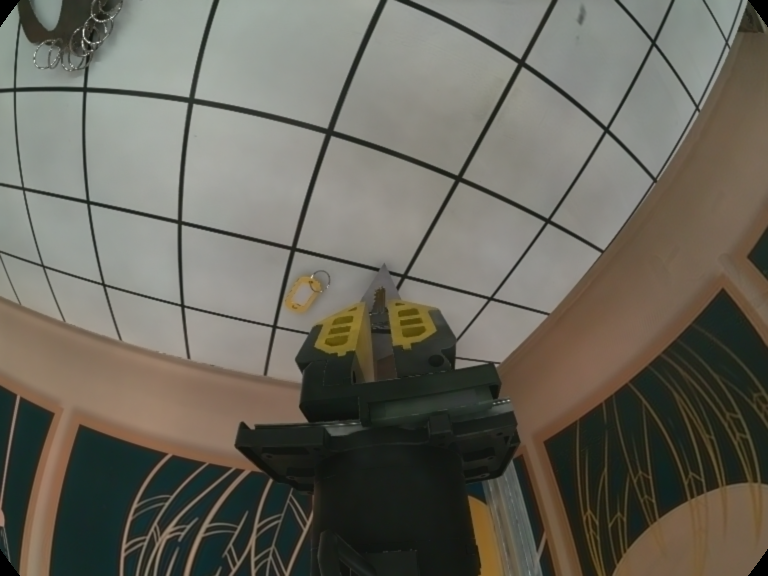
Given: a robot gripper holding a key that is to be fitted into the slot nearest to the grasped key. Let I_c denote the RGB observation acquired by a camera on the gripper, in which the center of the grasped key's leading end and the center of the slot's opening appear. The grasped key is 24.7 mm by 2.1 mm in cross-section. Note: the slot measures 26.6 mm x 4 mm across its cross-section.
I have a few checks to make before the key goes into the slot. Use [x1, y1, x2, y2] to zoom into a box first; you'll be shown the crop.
[320, 230, 440, 350]
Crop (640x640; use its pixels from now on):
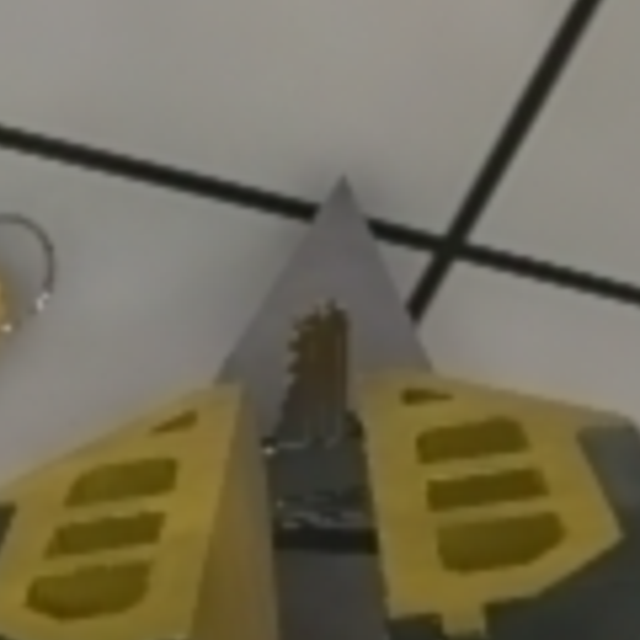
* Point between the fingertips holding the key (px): (313, 410)
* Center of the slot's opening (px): (316, 539)
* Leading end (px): (317, 518)
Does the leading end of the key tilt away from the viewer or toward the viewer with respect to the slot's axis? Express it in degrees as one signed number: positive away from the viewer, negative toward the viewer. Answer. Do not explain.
+17
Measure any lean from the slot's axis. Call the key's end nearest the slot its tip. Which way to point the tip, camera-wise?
Toward the camera.
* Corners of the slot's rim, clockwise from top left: (213, 522), (421, 531), (421, 556), (210, 546)
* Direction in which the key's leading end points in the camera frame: [-0.01, 0.51, 0.86]
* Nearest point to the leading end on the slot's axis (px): (316, 515)
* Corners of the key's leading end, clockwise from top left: (235, 524), (395, 496), (398, 511), (238, 539)
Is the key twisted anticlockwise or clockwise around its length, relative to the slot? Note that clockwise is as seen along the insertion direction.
Anticlockwise
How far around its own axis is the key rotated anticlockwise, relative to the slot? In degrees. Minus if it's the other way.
+14
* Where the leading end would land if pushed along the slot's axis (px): (316, 542)
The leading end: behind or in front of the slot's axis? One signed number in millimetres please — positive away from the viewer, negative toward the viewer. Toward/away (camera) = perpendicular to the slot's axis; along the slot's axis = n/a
-0.5
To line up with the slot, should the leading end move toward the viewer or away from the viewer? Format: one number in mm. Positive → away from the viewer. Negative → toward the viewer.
+0.5
